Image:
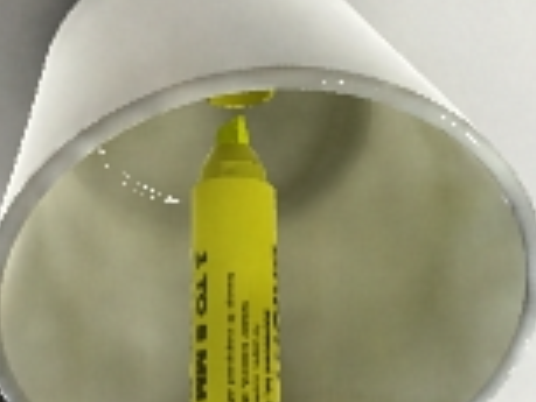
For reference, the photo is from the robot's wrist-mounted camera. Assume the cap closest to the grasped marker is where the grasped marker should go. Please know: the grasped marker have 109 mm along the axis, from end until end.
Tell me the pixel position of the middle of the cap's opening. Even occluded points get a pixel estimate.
[234, 91]
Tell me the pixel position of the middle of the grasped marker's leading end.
[233, 117]
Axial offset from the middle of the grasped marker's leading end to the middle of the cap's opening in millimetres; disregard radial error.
6.7 mm
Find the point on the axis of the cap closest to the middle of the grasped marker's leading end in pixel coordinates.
[235, 121]
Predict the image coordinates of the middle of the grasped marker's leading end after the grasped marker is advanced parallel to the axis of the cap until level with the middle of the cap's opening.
[232, 87]
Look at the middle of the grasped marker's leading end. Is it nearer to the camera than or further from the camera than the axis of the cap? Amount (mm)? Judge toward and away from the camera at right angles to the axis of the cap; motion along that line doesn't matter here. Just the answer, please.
2.2 mm nearer
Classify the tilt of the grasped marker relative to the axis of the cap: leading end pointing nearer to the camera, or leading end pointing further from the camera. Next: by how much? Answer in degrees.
1.9° further
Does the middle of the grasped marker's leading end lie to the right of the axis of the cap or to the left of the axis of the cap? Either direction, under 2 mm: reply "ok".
ok
